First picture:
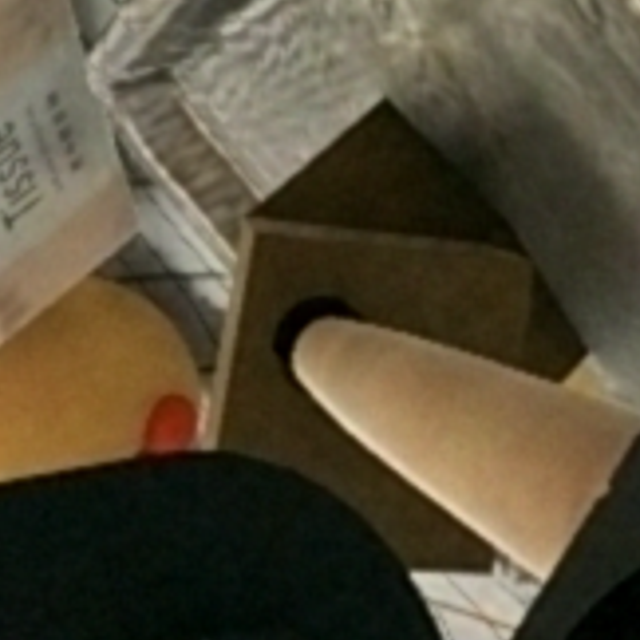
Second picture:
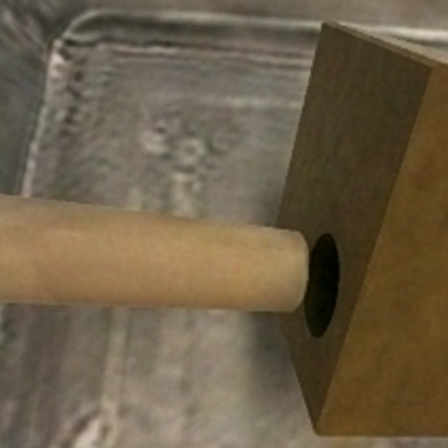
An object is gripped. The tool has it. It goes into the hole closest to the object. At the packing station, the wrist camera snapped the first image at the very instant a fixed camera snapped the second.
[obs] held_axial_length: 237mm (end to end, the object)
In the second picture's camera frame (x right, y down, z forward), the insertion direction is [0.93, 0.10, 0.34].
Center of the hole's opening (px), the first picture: (322, 343)
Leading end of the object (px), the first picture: (329, 354)
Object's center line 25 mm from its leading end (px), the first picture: (356, 369)
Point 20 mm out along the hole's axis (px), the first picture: (333, 361)
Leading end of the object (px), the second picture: (301, 272)
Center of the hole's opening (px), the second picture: (319, 285)
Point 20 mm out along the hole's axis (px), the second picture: (178, 270)
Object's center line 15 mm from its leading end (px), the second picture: (194, 263)
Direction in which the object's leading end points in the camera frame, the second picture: [0.96, 0.08, 0.27]
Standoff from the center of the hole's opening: 2.9 mm
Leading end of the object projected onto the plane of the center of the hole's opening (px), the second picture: (319, 274)
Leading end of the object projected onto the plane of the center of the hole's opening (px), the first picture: (328, 351)
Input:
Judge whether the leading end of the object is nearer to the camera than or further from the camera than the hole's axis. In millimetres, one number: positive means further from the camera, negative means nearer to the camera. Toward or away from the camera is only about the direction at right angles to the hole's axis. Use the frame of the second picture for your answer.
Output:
0.5
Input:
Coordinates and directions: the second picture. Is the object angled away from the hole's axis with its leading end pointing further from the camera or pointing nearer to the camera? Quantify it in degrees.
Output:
4° nearer
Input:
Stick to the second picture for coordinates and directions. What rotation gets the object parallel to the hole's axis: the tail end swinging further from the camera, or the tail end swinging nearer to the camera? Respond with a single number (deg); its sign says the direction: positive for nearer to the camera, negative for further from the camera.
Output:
4
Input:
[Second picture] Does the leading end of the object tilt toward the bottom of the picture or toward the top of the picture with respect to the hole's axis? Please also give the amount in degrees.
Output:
1° up
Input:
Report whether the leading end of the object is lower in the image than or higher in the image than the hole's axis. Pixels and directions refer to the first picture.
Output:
Lower
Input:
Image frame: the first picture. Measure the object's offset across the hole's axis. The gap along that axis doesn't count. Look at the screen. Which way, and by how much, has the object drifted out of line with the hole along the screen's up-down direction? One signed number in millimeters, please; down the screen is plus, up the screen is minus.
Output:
+1.3 mm
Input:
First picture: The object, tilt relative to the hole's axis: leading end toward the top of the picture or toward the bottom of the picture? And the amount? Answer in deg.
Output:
3° down
